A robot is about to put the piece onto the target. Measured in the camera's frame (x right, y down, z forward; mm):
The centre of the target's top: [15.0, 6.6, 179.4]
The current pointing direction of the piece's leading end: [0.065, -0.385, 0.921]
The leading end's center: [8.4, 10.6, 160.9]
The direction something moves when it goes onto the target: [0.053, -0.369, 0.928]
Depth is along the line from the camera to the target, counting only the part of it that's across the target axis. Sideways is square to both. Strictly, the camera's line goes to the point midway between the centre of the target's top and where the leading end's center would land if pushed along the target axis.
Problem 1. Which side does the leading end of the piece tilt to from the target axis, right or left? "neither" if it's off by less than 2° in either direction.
neither

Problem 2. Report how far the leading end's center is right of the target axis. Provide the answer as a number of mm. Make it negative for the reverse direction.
-5.5

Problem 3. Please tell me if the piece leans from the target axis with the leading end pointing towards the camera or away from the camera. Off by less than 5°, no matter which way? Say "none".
none

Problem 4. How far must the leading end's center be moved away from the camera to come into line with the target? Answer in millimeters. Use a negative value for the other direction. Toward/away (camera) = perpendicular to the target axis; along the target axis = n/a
3.4
